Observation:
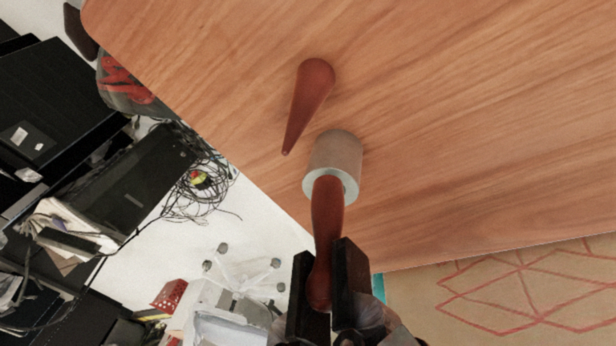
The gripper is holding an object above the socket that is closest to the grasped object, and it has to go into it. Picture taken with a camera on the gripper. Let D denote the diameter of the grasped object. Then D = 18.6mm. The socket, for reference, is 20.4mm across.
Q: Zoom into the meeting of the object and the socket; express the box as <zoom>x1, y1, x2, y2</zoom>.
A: <zoom>240, 120, 450, 330</zoom>
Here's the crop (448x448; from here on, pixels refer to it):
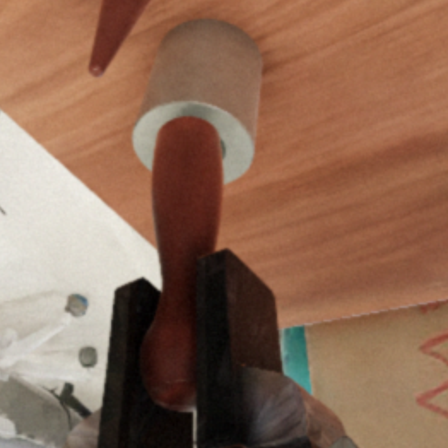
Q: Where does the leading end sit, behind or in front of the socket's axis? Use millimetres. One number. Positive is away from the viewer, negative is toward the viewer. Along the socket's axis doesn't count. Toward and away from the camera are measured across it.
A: -11.5
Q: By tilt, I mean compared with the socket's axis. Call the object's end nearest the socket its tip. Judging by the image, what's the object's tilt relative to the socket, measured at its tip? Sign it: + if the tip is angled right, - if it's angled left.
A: -7.7°
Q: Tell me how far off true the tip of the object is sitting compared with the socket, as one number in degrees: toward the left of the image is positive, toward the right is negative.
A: 7.7°
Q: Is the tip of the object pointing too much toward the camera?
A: No
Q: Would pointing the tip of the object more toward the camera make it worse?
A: No
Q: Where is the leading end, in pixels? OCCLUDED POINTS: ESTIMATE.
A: x=187, y=139
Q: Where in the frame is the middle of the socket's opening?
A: x=191, y=148
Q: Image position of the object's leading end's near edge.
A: x=192, y=115
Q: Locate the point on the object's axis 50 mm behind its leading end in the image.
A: x=186, y=300
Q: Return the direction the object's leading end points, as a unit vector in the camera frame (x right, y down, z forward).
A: [0.06, -0.66, 0.75]
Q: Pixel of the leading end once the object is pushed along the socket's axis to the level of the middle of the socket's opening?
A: x=192, y=119
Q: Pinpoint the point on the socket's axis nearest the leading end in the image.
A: x=187, y=167
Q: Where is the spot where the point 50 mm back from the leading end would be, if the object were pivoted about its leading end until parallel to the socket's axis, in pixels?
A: x=153, y=301
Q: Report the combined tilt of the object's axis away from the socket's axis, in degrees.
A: 8.2 degrees
